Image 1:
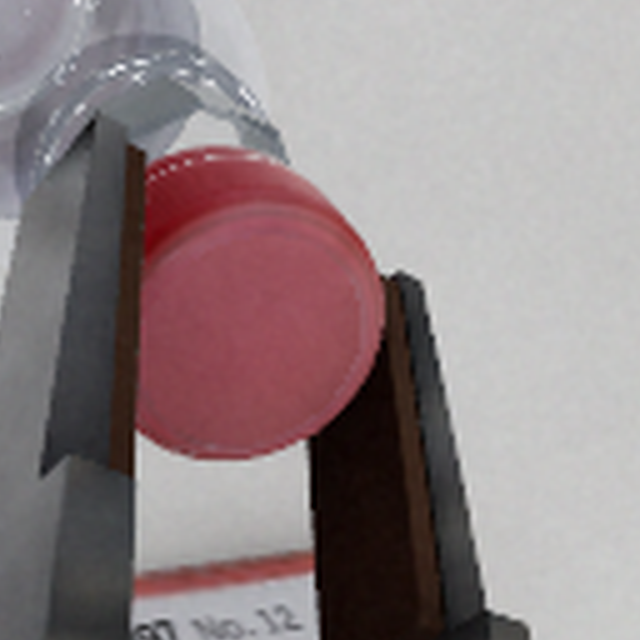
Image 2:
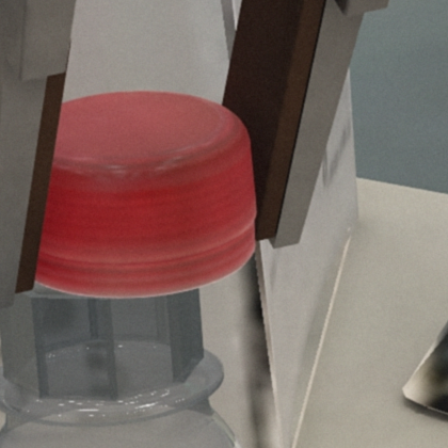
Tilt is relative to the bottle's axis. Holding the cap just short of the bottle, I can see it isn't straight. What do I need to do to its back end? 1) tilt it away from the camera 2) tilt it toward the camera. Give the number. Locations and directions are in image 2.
1
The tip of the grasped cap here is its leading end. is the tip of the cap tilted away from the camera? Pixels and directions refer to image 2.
yes
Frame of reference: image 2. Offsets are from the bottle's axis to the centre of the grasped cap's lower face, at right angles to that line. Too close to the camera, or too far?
Too close.
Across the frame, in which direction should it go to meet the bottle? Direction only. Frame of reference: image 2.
left
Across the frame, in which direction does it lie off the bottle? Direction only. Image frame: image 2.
right
